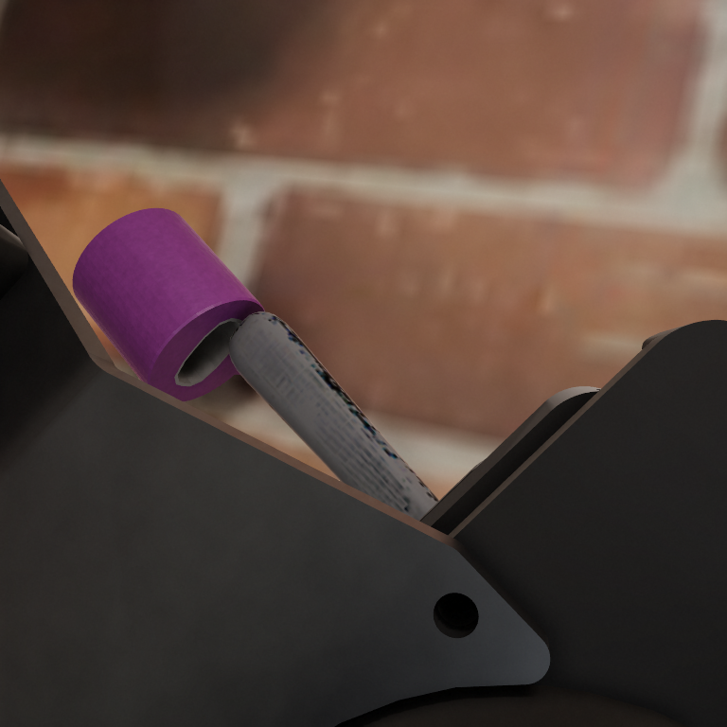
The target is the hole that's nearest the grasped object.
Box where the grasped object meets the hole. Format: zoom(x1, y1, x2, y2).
zoom(70, 190, 380, 500)
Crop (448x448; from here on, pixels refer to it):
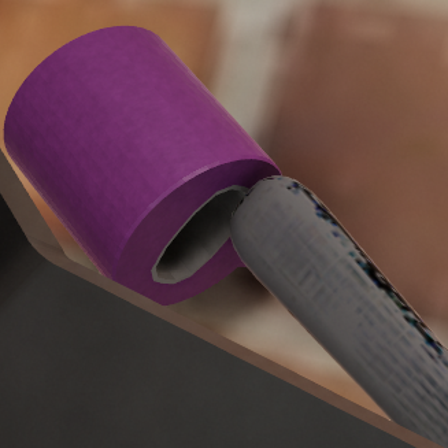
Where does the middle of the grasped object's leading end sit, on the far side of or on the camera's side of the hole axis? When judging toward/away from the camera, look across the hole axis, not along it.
Camera's side
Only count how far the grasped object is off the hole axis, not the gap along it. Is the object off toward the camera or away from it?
toward
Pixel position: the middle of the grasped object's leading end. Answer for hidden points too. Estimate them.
(251, 197)
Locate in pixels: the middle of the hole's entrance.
(203, 235)
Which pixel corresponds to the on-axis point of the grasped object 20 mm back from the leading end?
(329, 284)
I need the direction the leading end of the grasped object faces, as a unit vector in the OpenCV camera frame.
[-0.64, -0.67, 0.39]
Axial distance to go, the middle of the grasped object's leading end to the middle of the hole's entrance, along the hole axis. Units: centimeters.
0.18 cm
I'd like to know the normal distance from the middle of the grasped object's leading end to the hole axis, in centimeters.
0.98
